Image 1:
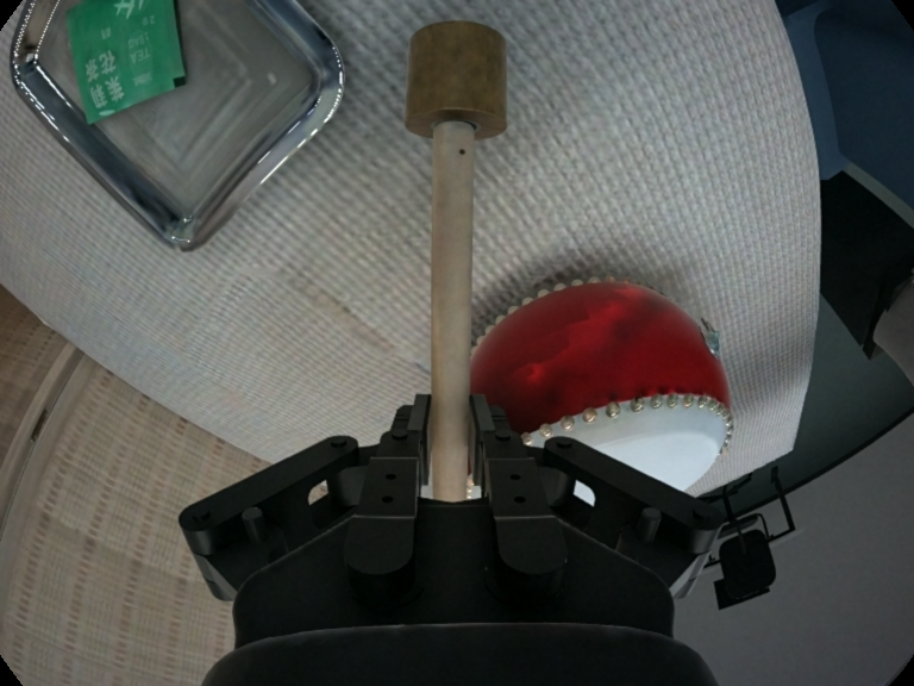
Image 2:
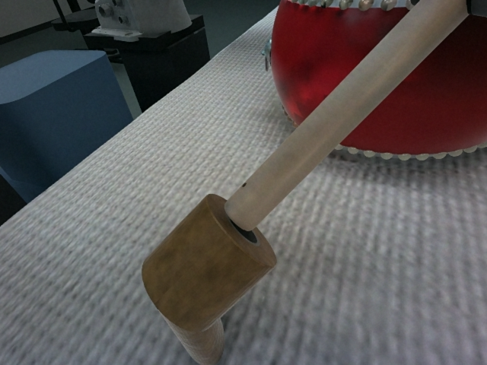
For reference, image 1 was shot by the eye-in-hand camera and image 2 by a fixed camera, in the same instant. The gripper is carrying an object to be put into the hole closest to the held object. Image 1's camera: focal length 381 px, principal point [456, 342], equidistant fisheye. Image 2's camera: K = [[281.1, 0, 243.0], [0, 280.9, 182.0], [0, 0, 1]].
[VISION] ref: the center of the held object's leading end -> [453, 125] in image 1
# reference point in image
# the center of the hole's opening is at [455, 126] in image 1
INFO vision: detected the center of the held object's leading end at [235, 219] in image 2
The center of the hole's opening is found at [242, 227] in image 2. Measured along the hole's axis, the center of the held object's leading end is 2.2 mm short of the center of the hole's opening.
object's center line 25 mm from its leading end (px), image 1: [452, 186]
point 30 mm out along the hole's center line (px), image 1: [453, 197]
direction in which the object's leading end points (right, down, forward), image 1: [0.01, -0.97, -0.23]
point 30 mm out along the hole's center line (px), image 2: [293, 178]
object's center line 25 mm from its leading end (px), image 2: [279, 174]
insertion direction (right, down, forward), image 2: [-0.69, 0.70, 0.15]
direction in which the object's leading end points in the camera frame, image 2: [-0.69, 0.71, 0.15]
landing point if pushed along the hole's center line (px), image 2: [232, 223]
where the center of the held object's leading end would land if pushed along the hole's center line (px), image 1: [454, 120]

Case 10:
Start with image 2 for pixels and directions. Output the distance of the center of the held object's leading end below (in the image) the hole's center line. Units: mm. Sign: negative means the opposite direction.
-4.5

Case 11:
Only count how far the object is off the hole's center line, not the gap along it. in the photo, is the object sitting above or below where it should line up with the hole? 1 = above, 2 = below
1

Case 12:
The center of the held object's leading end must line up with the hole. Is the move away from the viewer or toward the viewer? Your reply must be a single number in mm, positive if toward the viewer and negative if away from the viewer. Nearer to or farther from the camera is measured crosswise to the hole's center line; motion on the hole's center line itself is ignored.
-6.9

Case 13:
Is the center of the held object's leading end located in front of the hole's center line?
yes

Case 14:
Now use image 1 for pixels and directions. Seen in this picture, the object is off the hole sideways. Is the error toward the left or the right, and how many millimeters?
Toward the left, 0.7 mm
